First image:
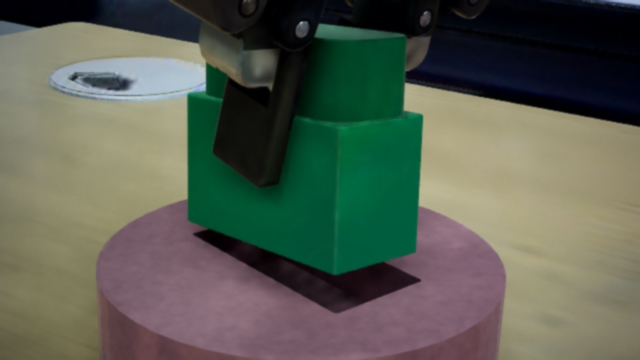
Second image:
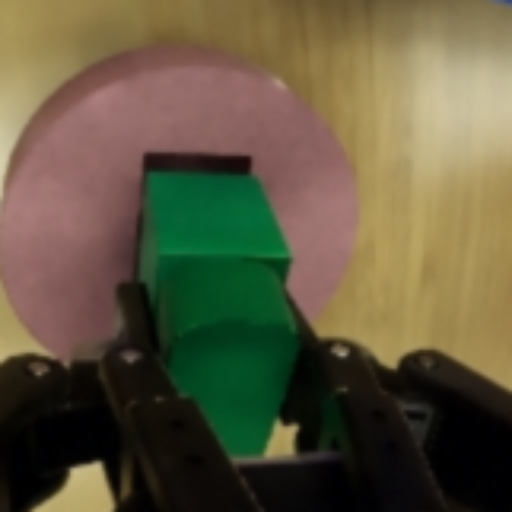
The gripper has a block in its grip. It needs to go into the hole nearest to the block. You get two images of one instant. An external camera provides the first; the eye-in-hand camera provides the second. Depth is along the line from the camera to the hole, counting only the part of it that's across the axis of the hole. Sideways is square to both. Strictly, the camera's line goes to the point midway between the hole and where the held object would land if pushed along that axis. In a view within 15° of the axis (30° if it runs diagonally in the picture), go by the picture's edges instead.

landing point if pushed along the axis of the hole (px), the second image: [187, 256]
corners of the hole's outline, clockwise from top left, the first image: [191, 233], [275, 209], [422, 280], [336, 314]
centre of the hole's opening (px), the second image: [186, 251]
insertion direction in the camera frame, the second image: [-0.11, -0.53, 0.84]

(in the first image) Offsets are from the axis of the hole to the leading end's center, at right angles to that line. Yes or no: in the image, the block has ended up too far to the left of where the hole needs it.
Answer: Yes
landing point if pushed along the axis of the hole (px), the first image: [296, 254]

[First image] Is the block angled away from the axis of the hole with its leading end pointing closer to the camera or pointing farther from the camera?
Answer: closer

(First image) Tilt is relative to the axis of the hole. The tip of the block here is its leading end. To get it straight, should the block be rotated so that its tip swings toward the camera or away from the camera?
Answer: Away from the camera
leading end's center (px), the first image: [297, 235]
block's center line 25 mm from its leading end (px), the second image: [202, 322]
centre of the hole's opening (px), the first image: [302, 256]
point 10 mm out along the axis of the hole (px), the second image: [193, 268]

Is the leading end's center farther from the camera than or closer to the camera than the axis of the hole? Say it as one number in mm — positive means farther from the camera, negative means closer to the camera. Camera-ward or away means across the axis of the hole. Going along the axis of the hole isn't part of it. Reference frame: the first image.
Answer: 1
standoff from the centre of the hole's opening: 6 mm
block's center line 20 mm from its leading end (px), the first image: [298, 166]

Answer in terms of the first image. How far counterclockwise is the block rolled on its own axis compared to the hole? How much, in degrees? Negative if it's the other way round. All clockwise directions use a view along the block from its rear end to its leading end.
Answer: 2
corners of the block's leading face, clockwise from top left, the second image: [146, 171], [259, 175], [226, 342], [133, 342]
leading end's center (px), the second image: [191, 266]
